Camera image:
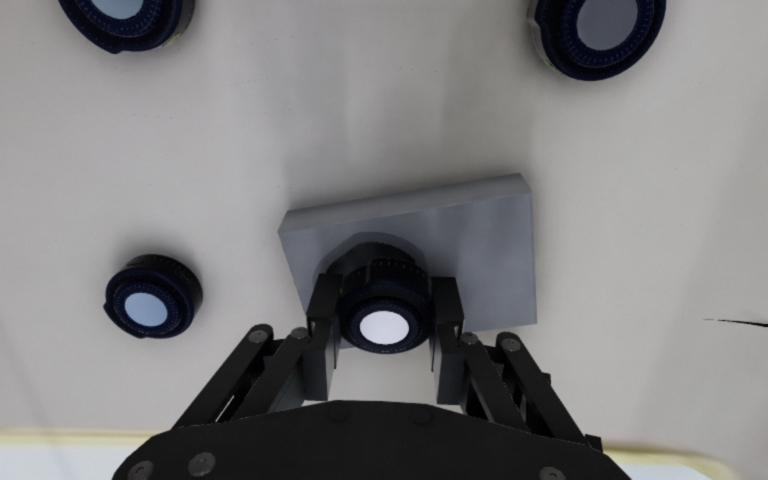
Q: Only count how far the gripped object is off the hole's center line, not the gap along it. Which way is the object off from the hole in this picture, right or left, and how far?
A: Right, 4 mm

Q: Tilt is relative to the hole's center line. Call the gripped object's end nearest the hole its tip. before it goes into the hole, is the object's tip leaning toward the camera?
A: yes

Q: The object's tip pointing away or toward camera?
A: toward
